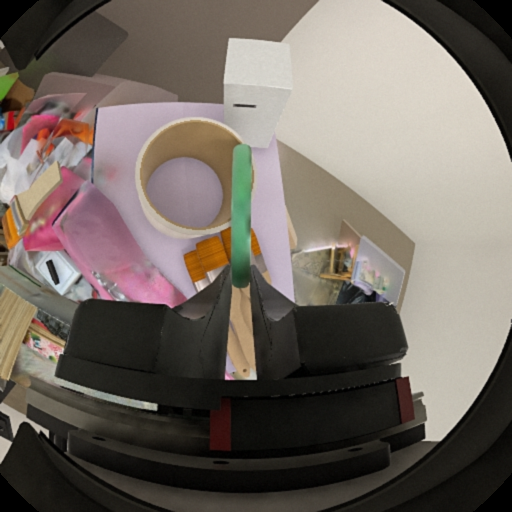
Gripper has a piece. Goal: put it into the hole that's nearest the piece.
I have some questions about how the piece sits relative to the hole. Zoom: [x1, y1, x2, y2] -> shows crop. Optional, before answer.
[200, 90, 330, 220]
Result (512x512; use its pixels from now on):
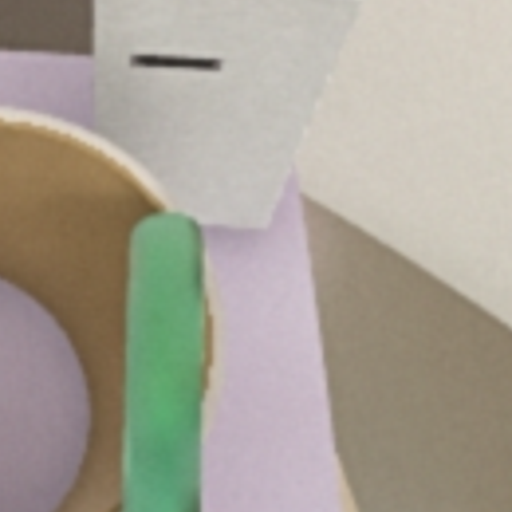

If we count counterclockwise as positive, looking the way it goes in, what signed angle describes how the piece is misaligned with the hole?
14°

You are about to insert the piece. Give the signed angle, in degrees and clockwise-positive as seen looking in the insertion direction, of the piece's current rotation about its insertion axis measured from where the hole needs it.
-14°

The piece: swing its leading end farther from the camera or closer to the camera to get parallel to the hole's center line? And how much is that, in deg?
farther, 2°
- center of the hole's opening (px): [176, 62]
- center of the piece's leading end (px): [167, 214]
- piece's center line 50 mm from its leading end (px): [162, 488]
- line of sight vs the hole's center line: 55°
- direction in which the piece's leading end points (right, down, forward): [0.01, -1.00, -0.06]
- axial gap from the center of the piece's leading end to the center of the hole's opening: 34.3 mm
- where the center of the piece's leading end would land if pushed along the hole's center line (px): [174, 61]
